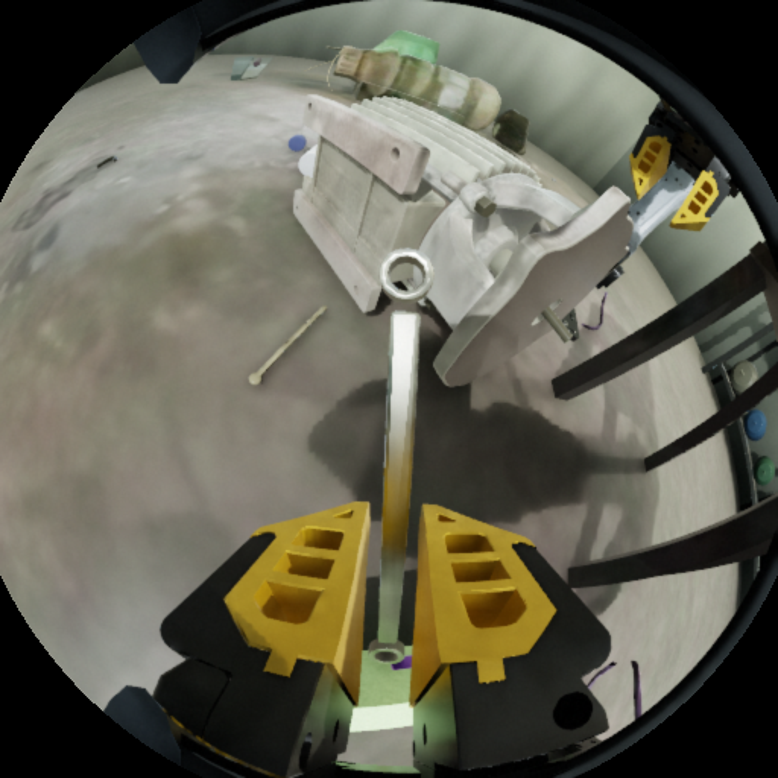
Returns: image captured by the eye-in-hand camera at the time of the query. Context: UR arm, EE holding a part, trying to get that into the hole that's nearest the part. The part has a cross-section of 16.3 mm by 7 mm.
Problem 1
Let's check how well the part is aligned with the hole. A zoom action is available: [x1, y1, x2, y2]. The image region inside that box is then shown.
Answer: [310, 550, 470, 710]
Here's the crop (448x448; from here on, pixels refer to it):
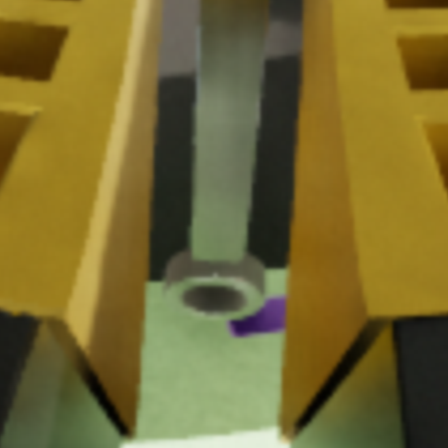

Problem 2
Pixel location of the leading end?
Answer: [213, 307]

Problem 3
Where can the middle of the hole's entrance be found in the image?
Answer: [277, 313]

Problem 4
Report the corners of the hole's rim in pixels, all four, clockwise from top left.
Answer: [226, 303], [318, 291], [328, 322], [234, 336]

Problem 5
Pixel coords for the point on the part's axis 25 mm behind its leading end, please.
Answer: [219, 231]

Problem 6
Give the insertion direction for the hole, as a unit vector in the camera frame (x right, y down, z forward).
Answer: [-0.05, 0.99, 0.13]

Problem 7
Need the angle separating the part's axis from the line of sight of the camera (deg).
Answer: 30.5

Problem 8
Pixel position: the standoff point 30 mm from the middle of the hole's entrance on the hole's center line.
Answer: [294, 228]

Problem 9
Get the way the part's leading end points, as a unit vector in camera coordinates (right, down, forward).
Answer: [-0.04, 0.99, 0.13]

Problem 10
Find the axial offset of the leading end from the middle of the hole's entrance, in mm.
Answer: 10.6

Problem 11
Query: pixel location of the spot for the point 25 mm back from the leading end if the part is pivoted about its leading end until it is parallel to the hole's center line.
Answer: [220, 232]

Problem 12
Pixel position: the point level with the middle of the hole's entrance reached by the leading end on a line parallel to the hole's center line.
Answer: [210, 334]

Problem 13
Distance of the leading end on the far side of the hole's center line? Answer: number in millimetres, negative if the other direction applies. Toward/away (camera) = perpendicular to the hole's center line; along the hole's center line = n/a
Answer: -6.3

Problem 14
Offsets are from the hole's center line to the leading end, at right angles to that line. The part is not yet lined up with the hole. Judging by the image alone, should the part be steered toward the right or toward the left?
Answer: Toward the right

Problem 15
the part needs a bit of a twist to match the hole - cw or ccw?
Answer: ccw
